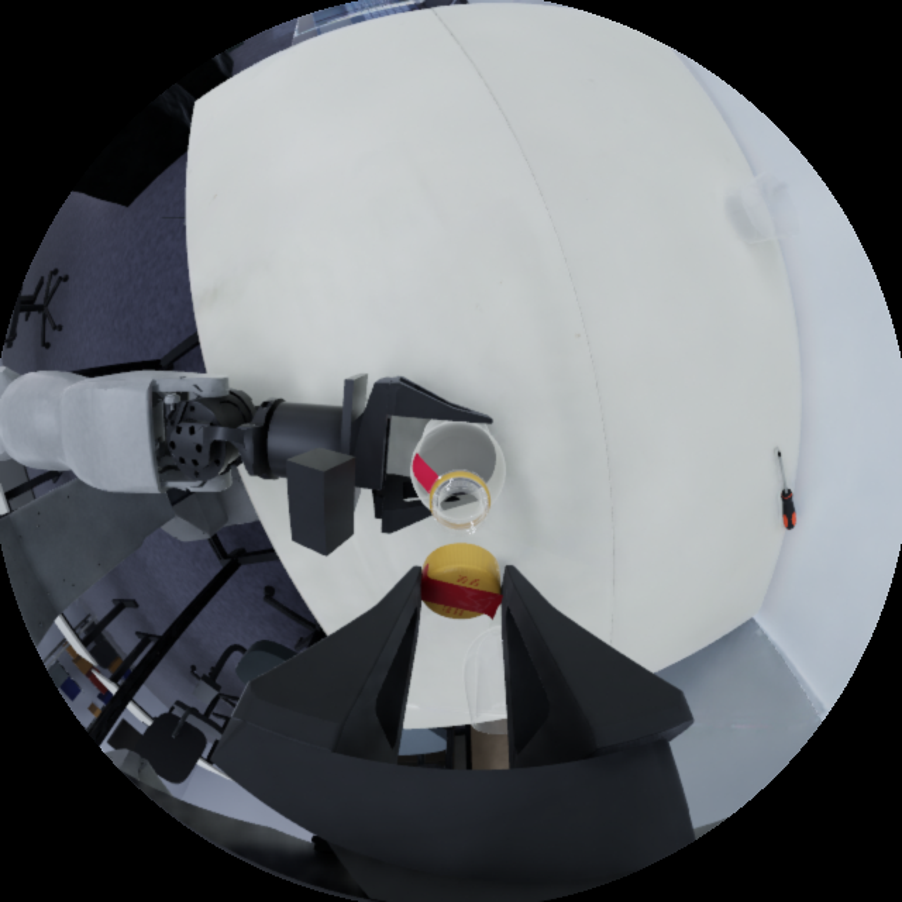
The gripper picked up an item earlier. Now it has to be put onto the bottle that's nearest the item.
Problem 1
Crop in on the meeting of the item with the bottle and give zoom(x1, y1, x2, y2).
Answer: zoom(380, 430, 570, 620)
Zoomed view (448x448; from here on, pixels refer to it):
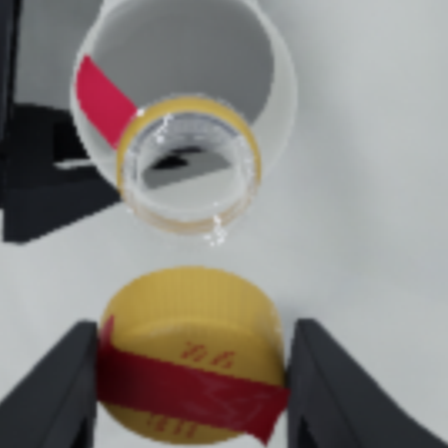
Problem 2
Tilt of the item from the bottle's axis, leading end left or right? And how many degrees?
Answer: right, 2°
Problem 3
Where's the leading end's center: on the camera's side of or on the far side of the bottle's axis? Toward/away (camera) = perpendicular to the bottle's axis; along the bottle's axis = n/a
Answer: far side
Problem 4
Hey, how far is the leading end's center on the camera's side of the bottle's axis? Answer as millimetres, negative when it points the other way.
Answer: -8.4
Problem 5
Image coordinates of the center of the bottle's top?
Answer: [190, 198]
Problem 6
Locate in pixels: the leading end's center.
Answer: [190, 335]
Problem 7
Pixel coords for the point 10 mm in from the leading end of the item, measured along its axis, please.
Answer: [189, 379]
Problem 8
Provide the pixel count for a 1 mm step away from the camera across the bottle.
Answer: 4.5
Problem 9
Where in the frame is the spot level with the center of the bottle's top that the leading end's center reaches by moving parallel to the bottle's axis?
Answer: [188, 234]
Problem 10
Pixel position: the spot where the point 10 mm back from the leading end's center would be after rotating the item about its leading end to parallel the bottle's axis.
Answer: [191, 375]
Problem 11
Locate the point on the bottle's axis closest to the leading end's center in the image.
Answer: [193, 294]
